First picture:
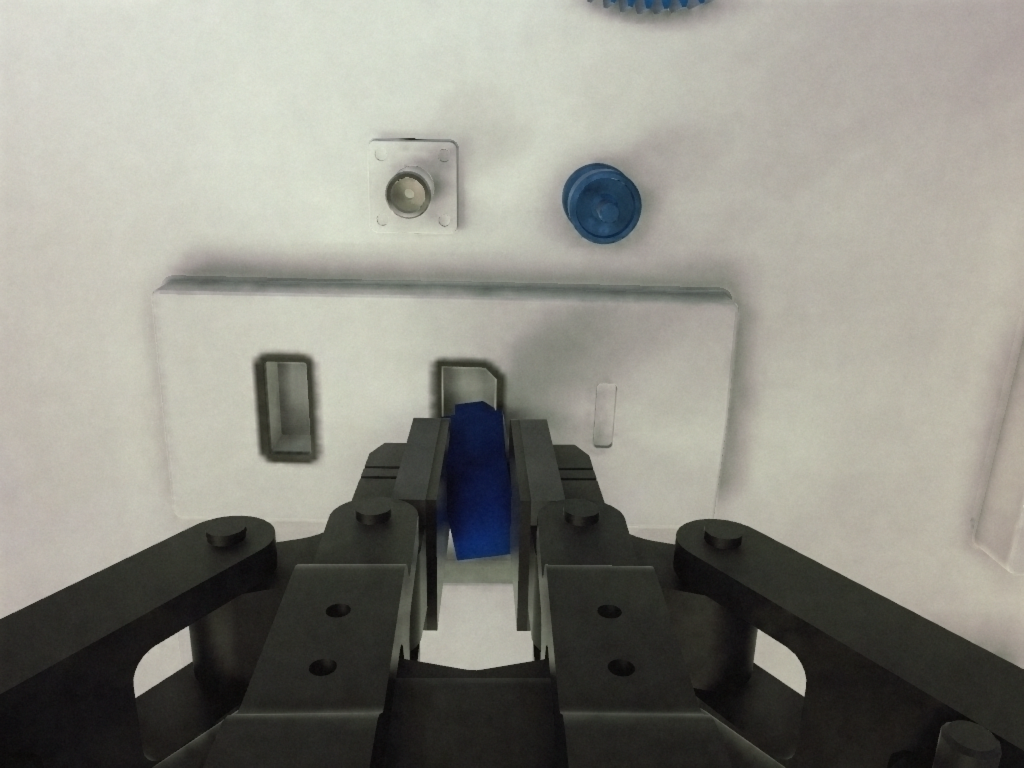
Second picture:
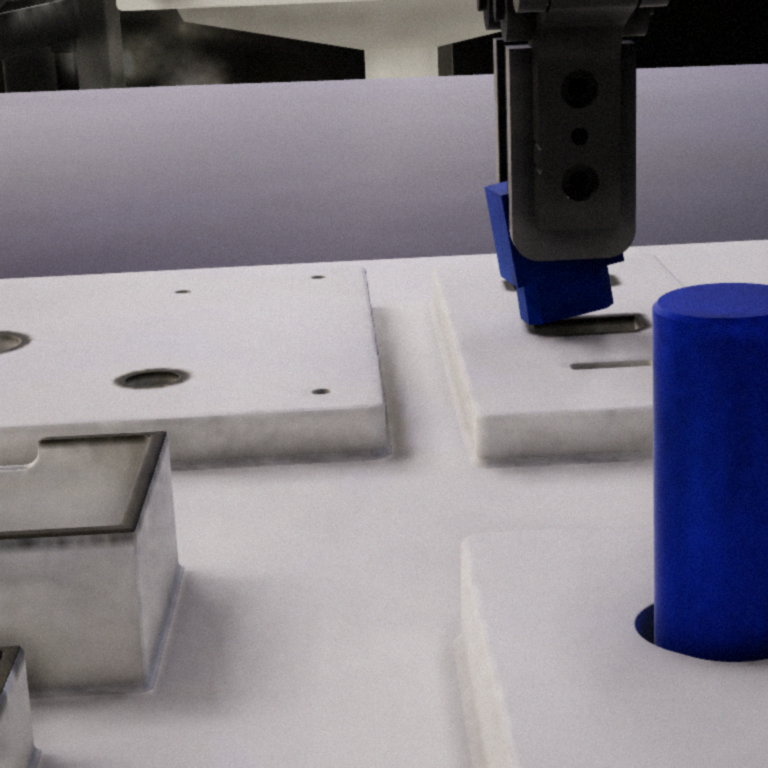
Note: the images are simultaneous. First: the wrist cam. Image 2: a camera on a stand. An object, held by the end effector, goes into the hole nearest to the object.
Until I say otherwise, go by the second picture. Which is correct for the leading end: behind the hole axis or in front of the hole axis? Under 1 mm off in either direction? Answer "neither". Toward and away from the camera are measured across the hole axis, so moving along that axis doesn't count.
In front
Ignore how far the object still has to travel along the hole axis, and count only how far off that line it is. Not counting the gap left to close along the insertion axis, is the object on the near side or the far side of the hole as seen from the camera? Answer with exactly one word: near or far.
near
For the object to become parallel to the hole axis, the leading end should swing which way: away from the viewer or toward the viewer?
Toward
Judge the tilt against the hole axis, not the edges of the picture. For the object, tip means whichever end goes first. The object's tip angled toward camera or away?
away
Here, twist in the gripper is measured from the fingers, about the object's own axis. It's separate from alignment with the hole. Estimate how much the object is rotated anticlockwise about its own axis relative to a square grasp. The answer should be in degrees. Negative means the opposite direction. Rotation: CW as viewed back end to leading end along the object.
9
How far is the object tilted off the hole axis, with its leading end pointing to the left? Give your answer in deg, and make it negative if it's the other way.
-8
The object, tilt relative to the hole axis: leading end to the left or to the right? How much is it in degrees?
8° right
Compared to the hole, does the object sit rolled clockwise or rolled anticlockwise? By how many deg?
10° anticlockwise
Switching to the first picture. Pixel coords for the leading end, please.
[480, 436]
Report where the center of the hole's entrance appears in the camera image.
[468, 413]
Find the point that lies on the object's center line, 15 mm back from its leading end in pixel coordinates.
[480, 477]
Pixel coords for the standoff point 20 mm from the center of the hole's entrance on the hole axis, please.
[466, 451]
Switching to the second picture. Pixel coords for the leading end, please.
[568, 312]
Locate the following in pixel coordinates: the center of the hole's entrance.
[587, 325]
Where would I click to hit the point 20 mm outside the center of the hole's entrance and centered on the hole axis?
[586, 220]
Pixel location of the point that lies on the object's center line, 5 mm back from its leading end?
[564, 286]
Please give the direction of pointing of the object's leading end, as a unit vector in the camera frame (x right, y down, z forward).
[0.19, 0.94, 0.29]
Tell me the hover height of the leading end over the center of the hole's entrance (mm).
3.3
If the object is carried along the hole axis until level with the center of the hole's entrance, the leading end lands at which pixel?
[569, 329]
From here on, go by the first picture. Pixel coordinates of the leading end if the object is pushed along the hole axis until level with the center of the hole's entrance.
[480, 430]
